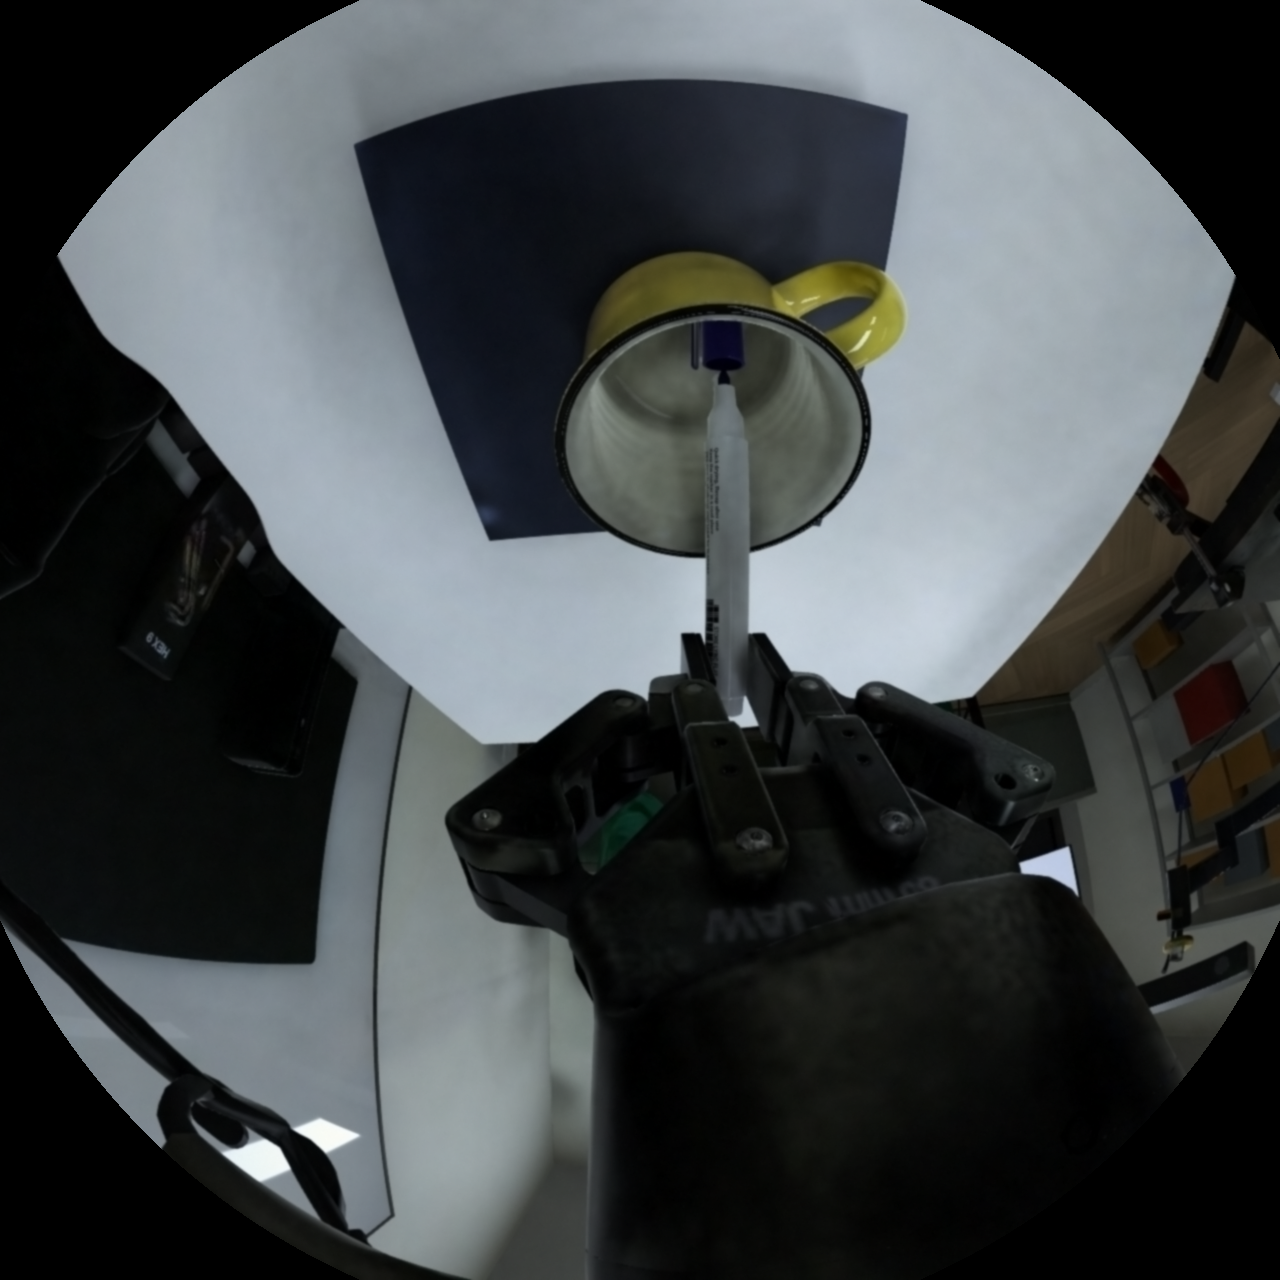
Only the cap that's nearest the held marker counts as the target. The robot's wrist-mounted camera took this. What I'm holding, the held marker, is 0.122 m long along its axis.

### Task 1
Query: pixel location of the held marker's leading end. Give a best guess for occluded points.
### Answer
[723, 370]
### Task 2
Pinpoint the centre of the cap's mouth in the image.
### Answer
[723, 364]
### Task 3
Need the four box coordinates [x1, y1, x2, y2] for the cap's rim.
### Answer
[705, 357, 742, 370]
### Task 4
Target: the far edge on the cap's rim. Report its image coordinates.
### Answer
[723, 370]
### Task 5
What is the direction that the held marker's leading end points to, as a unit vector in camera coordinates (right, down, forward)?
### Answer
[0.01, -1.00, -0.10]
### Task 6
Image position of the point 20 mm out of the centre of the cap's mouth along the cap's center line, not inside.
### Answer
[725, 415]
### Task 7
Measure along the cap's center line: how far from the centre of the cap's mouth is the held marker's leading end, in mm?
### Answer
3.0 mm
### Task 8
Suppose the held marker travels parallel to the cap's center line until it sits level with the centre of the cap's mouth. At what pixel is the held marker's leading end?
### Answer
[723, 362]
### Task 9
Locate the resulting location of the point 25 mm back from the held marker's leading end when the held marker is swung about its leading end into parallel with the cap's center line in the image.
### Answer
[725, 435]
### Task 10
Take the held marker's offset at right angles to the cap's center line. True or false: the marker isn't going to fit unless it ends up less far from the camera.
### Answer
False
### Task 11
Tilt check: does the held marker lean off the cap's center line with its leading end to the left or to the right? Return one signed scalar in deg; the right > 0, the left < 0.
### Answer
-1
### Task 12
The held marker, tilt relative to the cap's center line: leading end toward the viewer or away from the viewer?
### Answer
Away
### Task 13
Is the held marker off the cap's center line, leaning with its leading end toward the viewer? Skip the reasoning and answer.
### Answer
No
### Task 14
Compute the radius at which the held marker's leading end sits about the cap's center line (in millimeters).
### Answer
1.9
